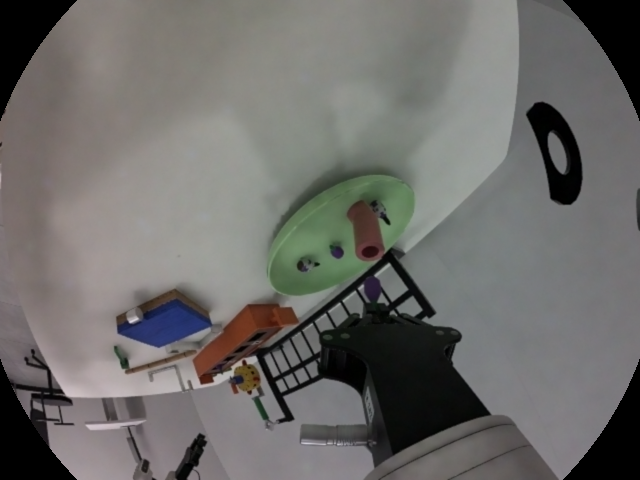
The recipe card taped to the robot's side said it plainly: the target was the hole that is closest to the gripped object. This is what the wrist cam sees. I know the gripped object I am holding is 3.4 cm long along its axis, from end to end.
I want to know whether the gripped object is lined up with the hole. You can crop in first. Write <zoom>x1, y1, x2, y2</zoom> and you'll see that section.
<zoom>310, 220, 410, 320</zoom>
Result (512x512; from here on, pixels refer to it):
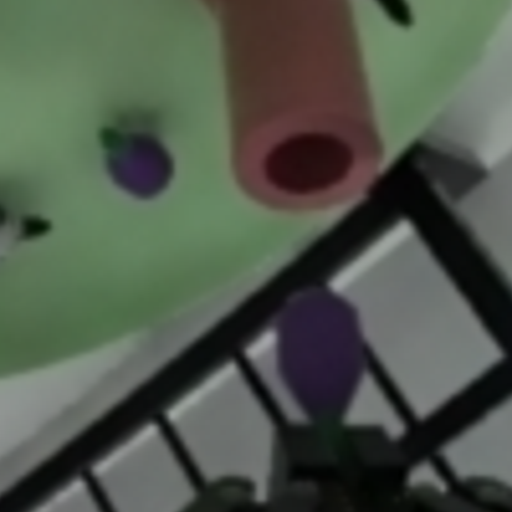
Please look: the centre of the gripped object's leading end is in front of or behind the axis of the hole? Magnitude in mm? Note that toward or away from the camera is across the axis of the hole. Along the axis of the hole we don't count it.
behind, 5.4 mm
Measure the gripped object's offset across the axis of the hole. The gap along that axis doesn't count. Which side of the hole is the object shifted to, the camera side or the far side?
The far side, 5.4 mm.
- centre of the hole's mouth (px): (308, 164)
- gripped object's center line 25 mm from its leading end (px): (328, 429)
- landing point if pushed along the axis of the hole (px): (299, 184)
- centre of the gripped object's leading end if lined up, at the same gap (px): (325, 285)
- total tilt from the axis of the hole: 1°
